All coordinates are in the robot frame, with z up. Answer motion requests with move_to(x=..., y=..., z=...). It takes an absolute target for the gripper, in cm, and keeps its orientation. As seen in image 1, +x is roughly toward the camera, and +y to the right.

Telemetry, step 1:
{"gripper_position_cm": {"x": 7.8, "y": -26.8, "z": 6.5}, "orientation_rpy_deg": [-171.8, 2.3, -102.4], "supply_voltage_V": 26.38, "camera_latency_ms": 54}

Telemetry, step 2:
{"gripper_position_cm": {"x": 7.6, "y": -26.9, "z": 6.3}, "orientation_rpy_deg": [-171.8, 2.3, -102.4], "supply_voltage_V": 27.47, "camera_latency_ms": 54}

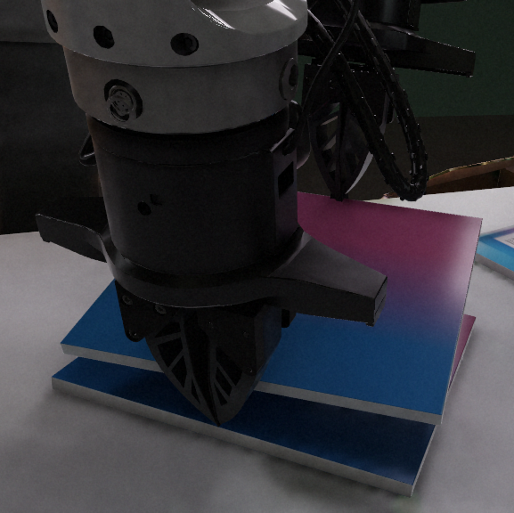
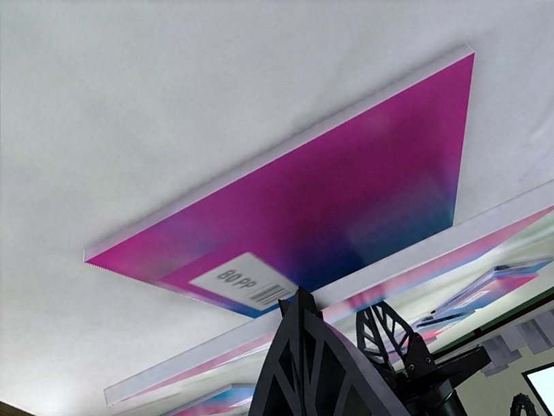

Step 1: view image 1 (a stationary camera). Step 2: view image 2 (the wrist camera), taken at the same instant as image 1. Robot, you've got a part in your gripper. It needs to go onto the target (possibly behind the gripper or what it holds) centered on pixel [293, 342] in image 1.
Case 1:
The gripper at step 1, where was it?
{"x": 7.8, "y": -26.8, "z": 6.5}
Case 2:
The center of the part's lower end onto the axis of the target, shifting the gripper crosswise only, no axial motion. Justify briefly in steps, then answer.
Now at {"x": 7.6, "y": -26.9, "z": 6.3}
Move by {"x": 0.1, "y": 0.0, "z": 0.0}
x: 7.6 + 0.1 = 7.7
y: -26.9 + 0.0 = -26.9
z: 6.3 + 0.0 = 6.3
=> move_to(x=7.7, y=-26.9, z=6.3)
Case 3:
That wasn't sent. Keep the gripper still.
move_to(x=7.6, y=-26.9, z=6.3)
